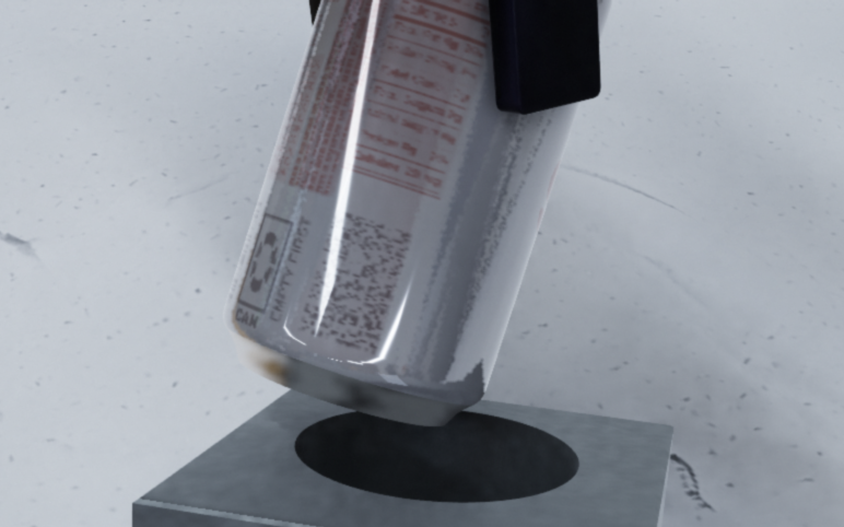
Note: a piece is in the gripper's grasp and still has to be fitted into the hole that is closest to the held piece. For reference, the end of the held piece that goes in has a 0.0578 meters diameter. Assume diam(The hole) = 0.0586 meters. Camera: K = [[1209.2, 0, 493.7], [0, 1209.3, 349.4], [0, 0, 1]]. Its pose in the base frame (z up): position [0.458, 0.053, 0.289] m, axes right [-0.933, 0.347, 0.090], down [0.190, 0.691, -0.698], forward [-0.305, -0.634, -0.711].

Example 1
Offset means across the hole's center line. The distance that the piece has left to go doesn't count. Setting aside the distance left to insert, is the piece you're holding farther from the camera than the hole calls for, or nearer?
Farther
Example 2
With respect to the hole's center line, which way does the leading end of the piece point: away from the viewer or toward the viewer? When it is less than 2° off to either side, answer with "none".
Toward
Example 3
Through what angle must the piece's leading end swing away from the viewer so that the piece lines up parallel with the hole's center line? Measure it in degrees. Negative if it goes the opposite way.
10
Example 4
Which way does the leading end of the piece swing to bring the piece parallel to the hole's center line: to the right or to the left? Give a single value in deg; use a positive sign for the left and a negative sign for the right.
-14
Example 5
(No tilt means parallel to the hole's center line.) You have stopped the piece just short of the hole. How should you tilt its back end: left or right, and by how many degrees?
Left, 14°
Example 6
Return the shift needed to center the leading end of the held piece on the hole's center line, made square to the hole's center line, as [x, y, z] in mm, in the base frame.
[-16.1, 16.6, 5.9]
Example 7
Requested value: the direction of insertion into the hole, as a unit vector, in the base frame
[0.19, 0.49, -0.85]
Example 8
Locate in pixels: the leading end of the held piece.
x=342, y=392
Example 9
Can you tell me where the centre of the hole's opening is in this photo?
x=437, y=449
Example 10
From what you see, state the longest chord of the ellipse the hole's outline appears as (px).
285
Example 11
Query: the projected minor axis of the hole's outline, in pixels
92
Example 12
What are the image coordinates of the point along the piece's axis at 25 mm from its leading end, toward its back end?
x=378, y=281
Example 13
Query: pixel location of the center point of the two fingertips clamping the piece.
x=451, y=111
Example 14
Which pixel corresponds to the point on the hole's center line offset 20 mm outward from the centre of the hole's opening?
x=445, y=356
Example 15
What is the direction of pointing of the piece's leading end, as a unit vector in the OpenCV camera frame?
[-0.31, 0.95, 0.05]
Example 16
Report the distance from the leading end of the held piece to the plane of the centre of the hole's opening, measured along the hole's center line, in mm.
7.5
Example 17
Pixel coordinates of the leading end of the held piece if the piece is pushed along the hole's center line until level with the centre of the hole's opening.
x=341, y=426
